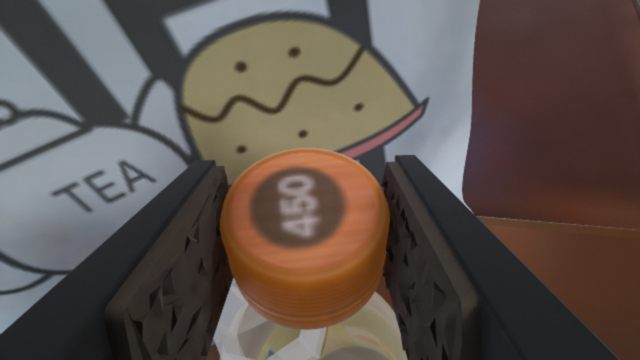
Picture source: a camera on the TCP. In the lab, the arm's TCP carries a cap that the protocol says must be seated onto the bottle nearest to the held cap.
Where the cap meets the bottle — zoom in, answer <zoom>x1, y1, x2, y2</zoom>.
<zoom>130, 20, 470, 360</zoom>
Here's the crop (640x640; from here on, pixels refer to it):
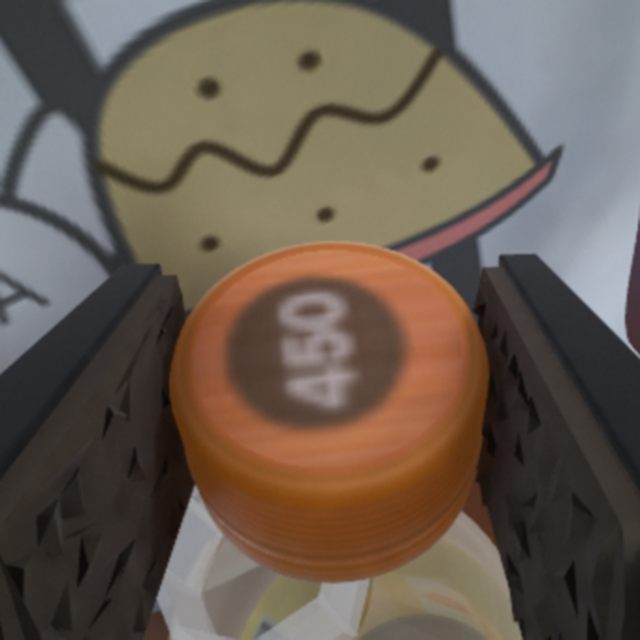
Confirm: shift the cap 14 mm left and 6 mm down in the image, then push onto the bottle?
No. Swing the cap's tail end 11° left and 3° down in the image, pivoting on its leading end. Then make that move, and push it straight on.
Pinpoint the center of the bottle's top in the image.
[245, 541]
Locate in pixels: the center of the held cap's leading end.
[336, 444]
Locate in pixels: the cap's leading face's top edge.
[338, 334]
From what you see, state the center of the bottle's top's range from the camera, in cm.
9.8 cm
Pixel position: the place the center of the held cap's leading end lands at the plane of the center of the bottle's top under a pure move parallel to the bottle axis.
[356, 482]
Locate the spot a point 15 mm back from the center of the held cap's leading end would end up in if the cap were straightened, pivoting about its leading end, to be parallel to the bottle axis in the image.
[300, 377]
